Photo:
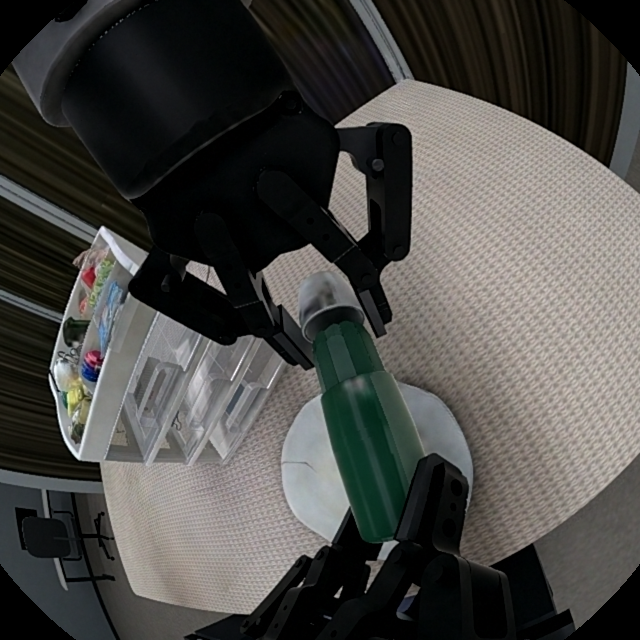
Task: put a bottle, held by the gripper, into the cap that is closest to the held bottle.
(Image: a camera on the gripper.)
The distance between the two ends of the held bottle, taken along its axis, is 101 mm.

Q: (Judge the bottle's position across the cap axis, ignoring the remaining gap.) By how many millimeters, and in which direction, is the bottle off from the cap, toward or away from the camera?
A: 7.6 mm toward the camera

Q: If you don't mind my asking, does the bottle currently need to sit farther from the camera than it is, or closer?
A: farther
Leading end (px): [339, 337]
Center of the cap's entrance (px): [334, 326]
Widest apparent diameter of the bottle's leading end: 56 px
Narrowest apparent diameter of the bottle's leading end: 29 px
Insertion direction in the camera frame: [-0.24, -0.77, 0.59]
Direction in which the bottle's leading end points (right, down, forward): [-0.25, -0.77, 0.58]
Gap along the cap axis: 12.9 mm
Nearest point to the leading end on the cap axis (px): [340, 344]
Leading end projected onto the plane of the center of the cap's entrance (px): [332, 319]
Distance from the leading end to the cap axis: 7.6 mm
